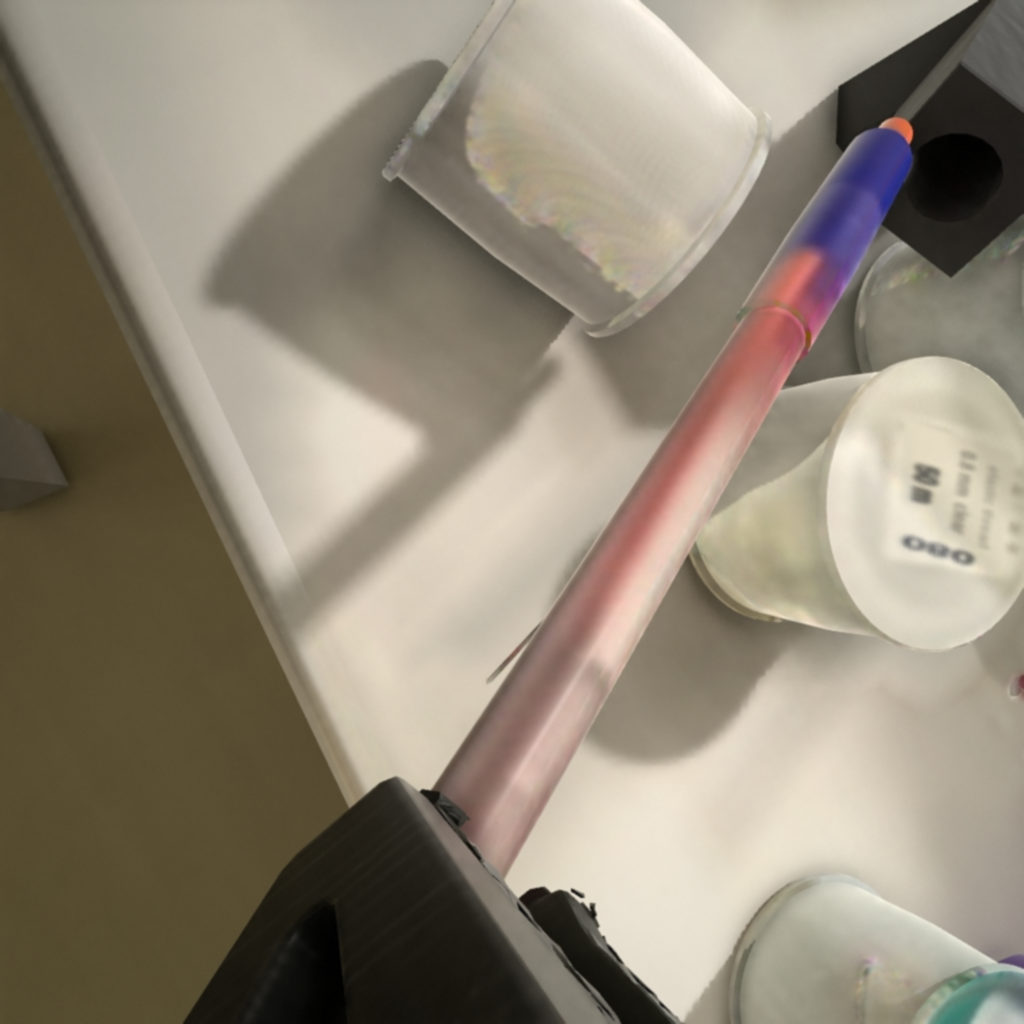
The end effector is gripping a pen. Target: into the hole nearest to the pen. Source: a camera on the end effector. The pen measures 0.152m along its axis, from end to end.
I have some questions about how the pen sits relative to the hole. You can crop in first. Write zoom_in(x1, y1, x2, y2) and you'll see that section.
zoom_in(684, 0, 1024, 340)
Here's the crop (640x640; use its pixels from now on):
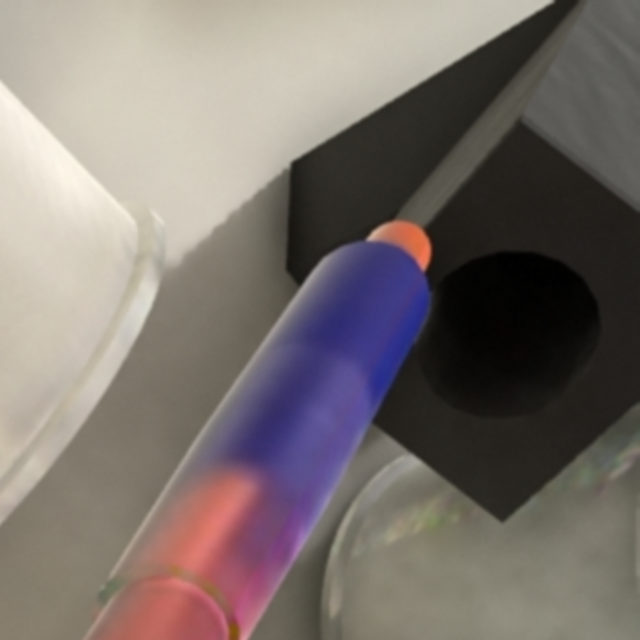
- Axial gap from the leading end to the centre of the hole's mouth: 9.2 mm
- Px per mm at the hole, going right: 11.3

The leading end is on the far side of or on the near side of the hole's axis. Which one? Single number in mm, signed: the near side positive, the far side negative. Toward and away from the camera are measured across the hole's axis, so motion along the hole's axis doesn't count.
+8.1

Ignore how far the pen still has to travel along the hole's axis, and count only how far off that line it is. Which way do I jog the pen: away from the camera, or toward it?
away
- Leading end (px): (400, 247)

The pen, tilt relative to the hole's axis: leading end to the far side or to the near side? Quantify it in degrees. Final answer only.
1 degree to the far side
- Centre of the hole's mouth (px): (504, 337)
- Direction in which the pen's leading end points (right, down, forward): [0.49, -0.65, 0.58]

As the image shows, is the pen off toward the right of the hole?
No
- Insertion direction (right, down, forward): [0.50, -0.65, 0.57]
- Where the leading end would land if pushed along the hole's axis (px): (425, 206)
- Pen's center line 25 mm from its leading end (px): (323, 373)

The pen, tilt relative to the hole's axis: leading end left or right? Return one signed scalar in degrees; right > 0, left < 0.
0
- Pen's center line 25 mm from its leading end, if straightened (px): (321, 375)
